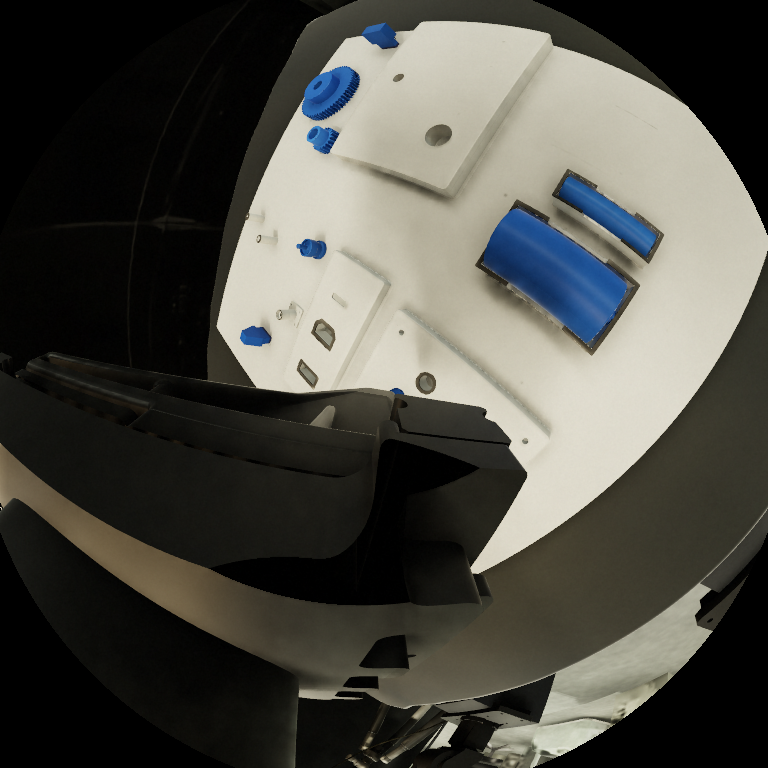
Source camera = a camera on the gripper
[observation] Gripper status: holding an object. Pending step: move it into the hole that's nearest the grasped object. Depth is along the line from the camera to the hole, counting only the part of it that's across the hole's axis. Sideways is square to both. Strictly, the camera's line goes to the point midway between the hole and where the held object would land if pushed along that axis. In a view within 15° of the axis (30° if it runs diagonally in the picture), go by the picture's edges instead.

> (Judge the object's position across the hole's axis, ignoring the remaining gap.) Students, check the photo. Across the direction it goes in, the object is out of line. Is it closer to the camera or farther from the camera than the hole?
Farther
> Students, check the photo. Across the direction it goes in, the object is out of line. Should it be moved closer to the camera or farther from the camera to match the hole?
Closer
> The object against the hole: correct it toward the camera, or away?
toward the camera
